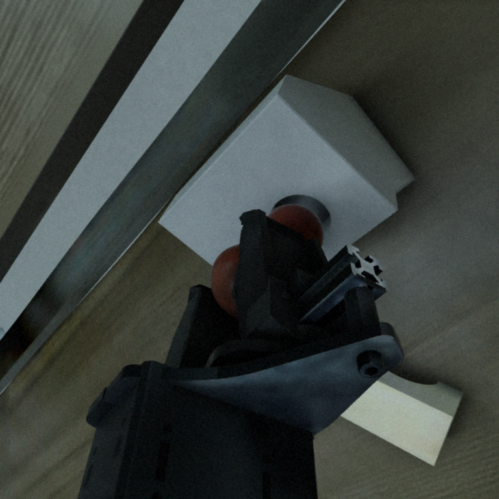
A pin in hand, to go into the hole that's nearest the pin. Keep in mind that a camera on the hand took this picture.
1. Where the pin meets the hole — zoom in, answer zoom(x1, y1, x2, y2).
zoom(250, 160, 360, 270)
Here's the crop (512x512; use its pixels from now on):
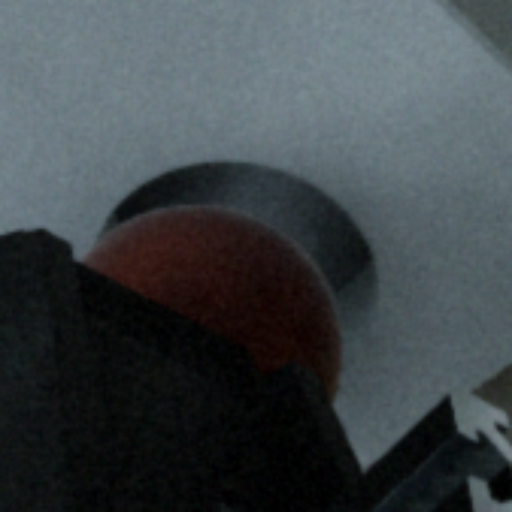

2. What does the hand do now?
Swing the pin's rear end 15° to the right and 4° further from the camera, pivoting on its leading end. Then slide it straight in.

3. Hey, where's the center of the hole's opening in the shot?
[231, 290]

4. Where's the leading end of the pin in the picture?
[225, 315]

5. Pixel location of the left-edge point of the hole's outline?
[89, 263]

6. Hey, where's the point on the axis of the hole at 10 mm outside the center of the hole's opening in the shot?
[220, 348]

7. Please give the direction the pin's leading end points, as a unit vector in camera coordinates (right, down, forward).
[0.43, -0.43, 0.79]

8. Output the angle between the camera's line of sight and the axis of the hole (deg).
31

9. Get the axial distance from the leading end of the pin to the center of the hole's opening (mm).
4

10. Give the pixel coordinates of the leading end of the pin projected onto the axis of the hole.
[226, 314]

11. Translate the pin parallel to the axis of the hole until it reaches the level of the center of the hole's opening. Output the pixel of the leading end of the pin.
[230, 291]

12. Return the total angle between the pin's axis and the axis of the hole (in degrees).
16
